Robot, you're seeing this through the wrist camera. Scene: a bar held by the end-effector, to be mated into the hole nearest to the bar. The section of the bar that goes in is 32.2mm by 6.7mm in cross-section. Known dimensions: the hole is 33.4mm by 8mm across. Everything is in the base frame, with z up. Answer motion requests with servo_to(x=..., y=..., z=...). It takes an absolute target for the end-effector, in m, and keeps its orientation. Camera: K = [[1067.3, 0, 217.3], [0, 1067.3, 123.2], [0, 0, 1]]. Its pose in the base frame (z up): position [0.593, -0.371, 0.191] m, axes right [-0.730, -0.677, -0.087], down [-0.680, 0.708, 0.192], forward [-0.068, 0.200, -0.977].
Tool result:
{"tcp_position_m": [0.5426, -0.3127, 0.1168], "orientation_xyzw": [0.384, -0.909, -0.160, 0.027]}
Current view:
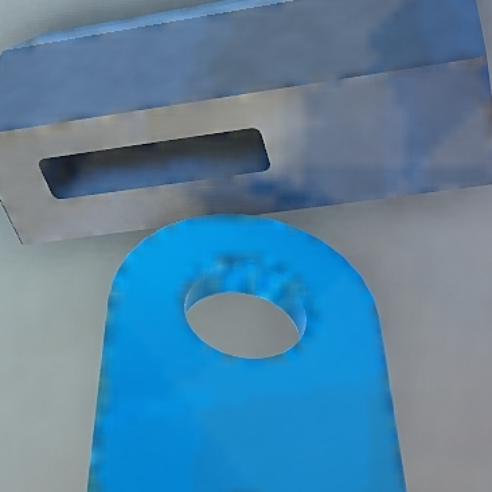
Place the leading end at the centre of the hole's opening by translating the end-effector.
servo_to(x=0.5573, y=-0.3091, z=0.1106)
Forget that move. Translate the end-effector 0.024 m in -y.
servo_to(x=0.5426, y=-0.3367, z=0.1168)
